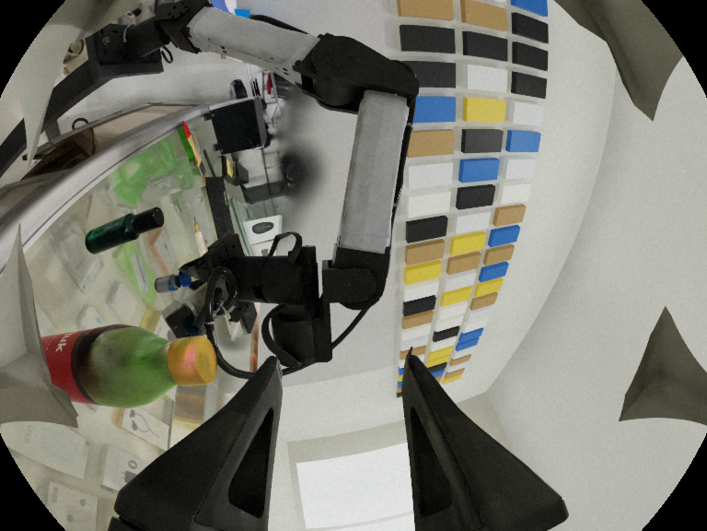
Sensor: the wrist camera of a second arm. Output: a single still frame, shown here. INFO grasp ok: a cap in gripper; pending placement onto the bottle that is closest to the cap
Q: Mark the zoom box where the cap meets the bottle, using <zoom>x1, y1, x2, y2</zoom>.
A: <zoom>140, 240, 240, 340</zoom>
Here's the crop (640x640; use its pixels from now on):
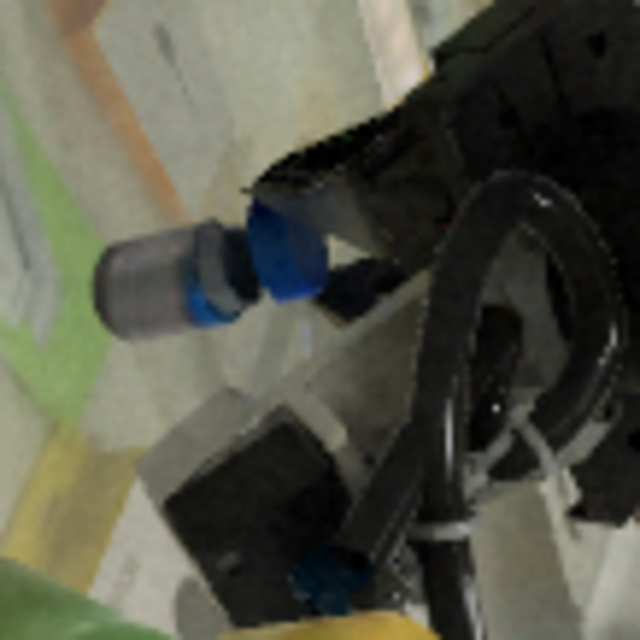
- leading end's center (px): [272, 249]
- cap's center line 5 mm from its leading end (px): [290, 244]
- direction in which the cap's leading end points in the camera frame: [-0.95, 0.23, -0.20]
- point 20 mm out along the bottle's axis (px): [310, 251]
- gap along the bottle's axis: 8.7 mm
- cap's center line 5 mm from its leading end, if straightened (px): [289, 245]
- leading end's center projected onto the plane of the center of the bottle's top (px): [243, 255]
